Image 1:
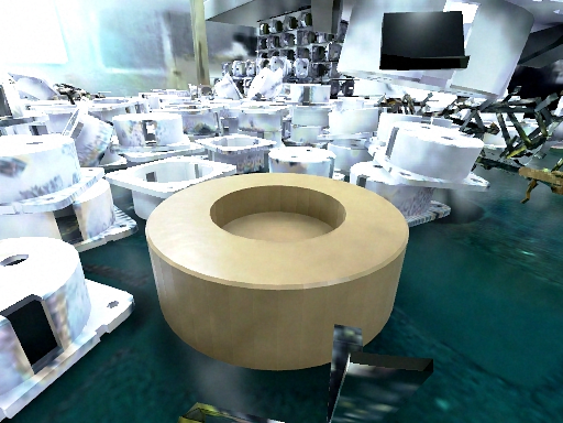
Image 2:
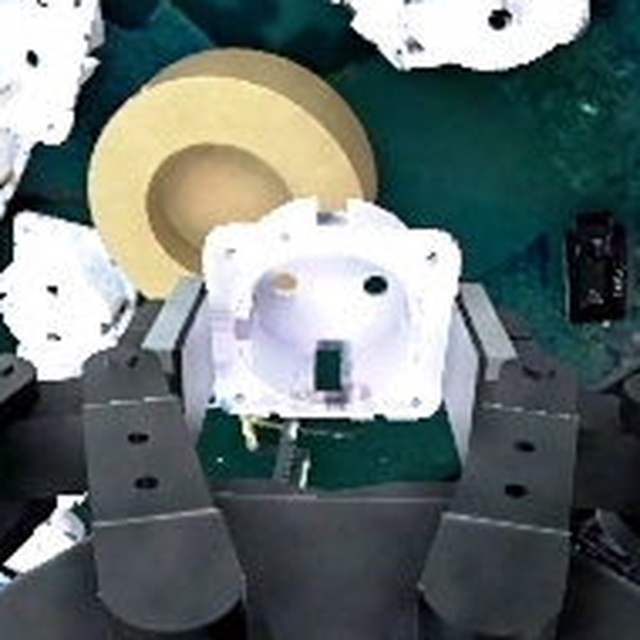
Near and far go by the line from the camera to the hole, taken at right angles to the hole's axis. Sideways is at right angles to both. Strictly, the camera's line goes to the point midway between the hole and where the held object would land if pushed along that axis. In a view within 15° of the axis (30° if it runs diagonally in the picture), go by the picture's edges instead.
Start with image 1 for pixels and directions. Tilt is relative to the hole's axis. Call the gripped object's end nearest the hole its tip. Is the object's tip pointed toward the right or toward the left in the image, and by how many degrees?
Toward the left, 9°
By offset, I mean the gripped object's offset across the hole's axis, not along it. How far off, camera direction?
8.4 mm too far from the camera.
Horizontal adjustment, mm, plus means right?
-34.8 mm
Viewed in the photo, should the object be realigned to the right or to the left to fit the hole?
Left
